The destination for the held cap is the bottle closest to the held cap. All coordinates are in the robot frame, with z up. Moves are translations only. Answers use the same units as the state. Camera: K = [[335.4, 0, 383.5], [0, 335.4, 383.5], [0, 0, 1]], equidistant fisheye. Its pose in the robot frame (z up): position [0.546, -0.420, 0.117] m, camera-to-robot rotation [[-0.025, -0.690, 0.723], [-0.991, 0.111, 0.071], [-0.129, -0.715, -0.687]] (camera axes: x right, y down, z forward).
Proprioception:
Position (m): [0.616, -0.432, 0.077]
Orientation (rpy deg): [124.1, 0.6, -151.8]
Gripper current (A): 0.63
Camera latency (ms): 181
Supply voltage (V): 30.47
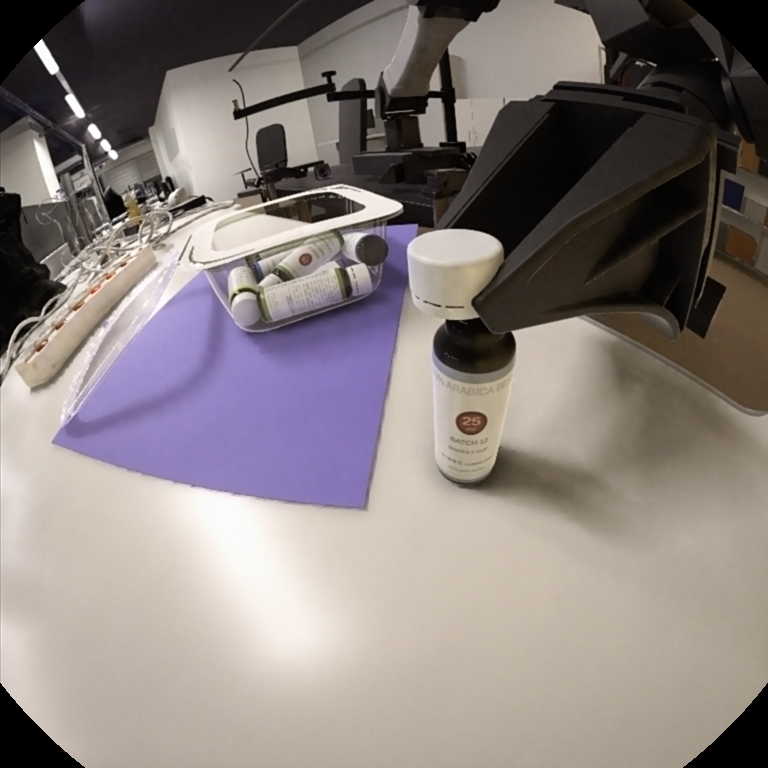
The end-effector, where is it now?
[0.616, -0.432, 0.077]
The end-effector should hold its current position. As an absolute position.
[0.616, -0.432, 0.077]
